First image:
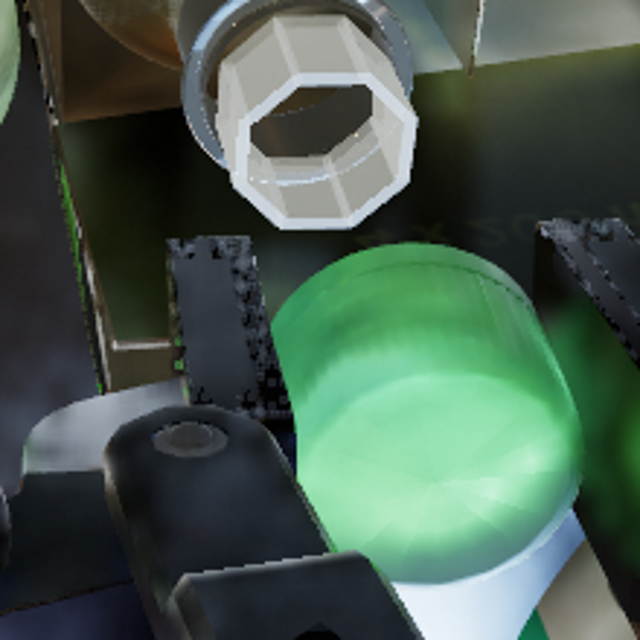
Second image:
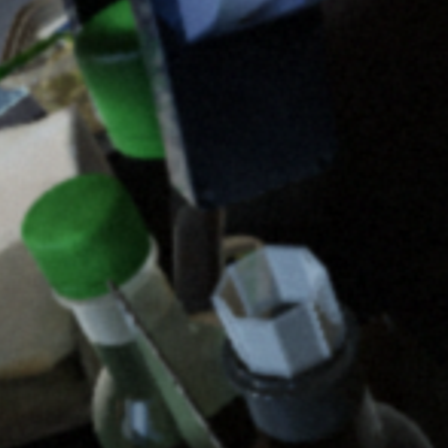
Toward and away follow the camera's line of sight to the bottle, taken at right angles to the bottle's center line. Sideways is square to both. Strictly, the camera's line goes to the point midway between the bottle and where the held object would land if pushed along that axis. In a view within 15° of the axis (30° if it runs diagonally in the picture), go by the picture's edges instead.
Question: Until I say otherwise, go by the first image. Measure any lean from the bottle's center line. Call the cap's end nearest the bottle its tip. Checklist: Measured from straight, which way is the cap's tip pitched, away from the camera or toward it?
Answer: The tip is pitched 4° away from the camera.
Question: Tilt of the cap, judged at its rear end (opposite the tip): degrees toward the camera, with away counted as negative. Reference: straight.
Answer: 4°
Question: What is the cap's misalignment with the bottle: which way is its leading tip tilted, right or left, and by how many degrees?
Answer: Right, 3 degrees
